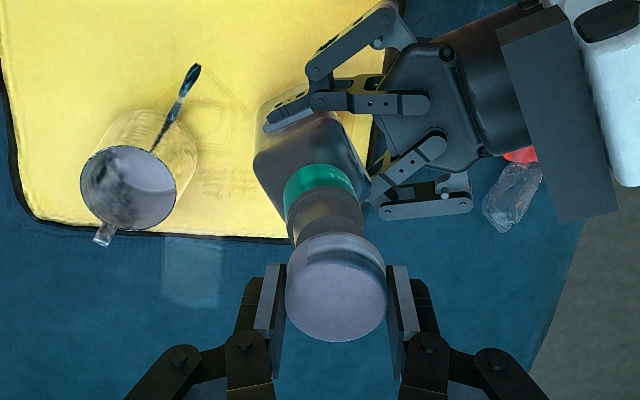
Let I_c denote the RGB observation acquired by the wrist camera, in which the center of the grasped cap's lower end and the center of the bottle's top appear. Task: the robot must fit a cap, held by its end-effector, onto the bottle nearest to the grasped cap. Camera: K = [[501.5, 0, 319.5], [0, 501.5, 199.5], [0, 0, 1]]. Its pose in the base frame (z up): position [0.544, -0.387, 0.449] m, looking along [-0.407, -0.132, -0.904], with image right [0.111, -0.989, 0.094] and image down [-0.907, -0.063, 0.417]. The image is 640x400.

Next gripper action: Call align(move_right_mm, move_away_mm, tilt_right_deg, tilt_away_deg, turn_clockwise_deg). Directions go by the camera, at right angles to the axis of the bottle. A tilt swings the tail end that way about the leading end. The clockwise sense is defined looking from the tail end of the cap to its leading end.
align(0.3, 0.7, 8, -3, 0)
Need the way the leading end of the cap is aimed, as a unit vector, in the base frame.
[0.09, -0.12, -0.99]
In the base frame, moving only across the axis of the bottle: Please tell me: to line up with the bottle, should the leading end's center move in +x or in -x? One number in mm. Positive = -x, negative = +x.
0.5
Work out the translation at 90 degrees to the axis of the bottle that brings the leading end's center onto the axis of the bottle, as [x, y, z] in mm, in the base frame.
[-0.5, -0.5, 0.0]
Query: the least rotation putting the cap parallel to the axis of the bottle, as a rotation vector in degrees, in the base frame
[7, 5, 0]
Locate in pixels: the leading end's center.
[336, 271]
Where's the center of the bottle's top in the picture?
[331, 247]
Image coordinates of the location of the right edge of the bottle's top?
[366, 239]
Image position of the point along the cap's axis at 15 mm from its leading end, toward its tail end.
[336, 296]
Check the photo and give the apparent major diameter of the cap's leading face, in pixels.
98 px
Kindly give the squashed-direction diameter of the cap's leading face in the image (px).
78 px
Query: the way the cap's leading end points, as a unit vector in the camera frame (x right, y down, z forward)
[0.03, -0.49, 0.87]
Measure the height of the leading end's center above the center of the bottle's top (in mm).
20.5 mm
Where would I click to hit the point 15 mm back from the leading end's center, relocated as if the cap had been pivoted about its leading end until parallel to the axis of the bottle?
[341, 293]
